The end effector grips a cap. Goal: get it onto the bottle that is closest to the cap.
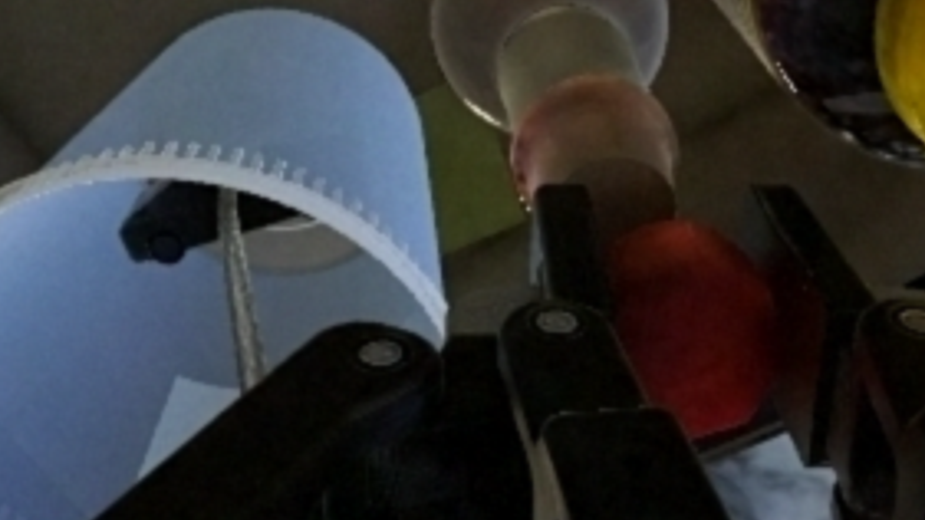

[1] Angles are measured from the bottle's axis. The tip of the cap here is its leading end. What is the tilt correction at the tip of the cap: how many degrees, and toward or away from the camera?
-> 5° toward the camera

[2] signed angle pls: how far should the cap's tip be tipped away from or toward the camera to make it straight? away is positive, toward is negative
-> -5°

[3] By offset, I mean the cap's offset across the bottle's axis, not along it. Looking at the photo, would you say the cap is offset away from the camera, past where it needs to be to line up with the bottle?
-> Yes

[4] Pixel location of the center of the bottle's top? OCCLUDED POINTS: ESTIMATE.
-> (614, 215)

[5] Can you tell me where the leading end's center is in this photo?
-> (668, 303)

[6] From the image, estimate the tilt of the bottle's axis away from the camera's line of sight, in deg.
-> 28°

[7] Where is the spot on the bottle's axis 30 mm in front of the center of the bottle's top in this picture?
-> (652, 330)

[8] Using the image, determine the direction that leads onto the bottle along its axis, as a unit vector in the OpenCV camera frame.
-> [-0.04, -0.37, 0.93]

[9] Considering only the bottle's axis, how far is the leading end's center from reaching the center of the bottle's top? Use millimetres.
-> 10.4 mm

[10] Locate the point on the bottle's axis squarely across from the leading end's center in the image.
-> (625, 250)

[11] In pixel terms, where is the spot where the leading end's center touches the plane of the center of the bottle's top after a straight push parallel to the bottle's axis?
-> (654, 266)
